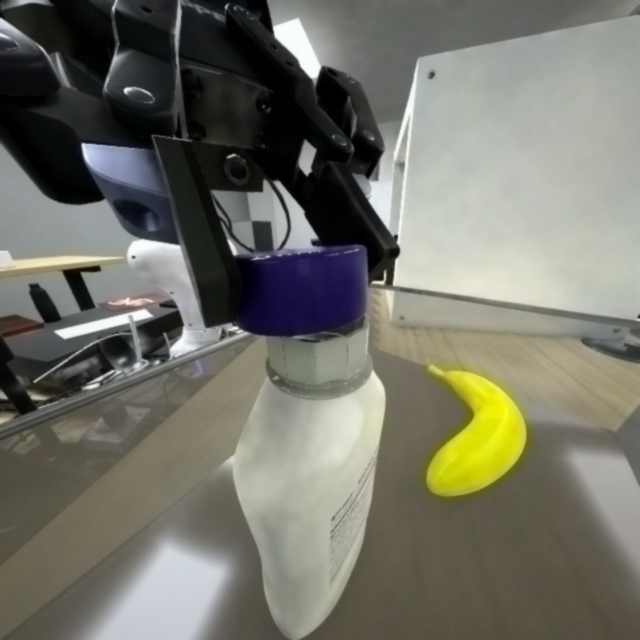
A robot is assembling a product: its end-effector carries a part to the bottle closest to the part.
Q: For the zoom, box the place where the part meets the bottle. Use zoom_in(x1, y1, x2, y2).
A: zoom_in(140, 140, 450, 450)
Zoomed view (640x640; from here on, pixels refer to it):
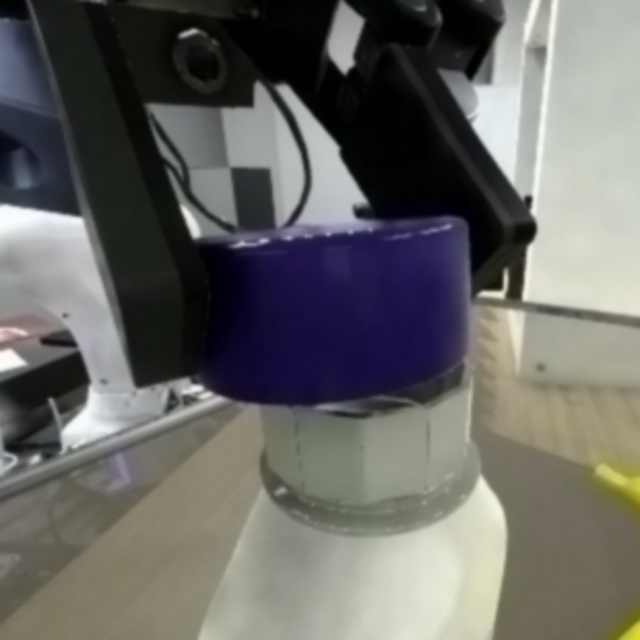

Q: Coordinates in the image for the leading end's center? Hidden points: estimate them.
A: (330,350)

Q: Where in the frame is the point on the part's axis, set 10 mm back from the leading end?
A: (323,284)

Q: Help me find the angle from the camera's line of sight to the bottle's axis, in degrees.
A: 68

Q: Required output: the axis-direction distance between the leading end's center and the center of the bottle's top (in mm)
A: 4.9

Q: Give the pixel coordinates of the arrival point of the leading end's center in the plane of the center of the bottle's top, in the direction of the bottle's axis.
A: (332,379)

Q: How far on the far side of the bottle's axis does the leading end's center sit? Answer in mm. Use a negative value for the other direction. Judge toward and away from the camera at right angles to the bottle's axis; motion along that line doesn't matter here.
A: -5.4

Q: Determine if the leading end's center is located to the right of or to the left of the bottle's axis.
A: left

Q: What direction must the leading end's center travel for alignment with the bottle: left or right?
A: right

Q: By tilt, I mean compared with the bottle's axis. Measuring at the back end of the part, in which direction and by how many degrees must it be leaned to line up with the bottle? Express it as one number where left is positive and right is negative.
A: -3°

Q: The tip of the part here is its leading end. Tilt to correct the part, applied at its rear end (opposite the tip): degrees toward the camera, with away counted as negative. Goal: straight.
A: 3°

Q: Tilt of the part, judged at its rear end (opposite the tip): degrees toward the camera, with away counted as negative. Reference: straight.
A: -3°

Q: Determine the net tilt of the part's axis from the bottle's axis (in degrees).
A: 4
